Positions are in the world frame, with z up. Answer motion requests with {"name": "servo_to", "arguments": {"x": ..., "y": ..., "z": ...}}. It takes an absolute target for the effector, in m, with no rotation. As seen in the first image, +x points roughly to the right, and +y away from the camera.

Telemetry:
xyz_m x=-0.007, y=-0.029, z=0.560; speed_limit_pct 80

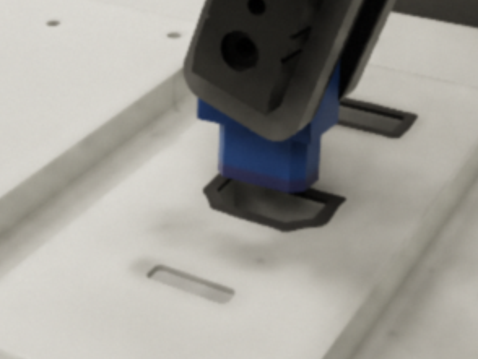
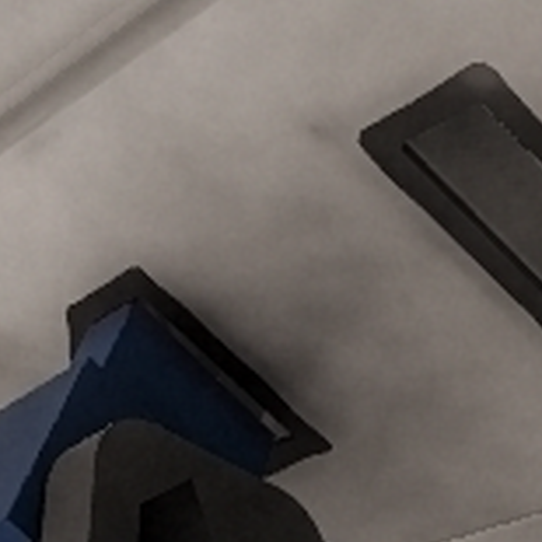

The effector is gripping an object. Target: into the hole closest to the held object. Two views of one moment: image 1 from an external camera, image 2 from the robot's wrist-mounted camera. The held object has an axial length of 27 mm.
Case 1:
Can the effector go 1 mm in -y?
{"name": "servo_to", "arguments": {"x": -0.007, "y": -0.030, "z": 0.560}}
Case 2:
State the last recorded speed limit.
80%
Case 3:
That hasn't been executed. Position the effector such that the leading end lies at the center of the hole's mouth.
{"name": "servo_to", "arguments": {"x": -0.007, "y": -0.032, "z": 0.557}}
